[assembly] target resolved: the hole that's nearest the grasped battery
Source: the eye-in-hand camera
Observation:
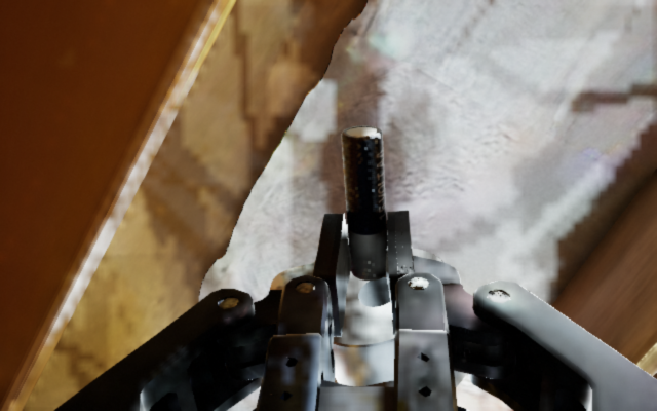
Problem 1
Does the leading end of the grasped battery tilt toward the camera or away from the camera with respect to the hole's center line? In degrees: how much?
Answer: 3° toward
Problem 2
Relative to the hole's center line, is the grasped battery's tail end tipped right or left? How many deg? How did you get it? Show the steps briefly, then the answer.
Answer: Leading end at (369, 273)
30 mm back along its center line: (364, 190)
If it were straight, that would be at (341, 198)
The difference has a component of 24.9 px right
At about 3.2 px/mm, that's 24.9 / 3.2 = 7.8 mm
Its tail end leans asin(7.8 / 30) = 15° that way, so its leading end points left
Final answer: 15° right
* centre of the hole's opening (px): (378, 291)
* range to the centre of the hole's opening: 19.6 cm
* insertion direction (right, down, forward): [0.33, 0.83, 0.44]
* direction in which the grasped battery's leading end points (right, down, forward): [0.08, 0.92, 0.39]
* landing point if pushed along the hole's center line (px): (376, 292)
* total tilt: 15°
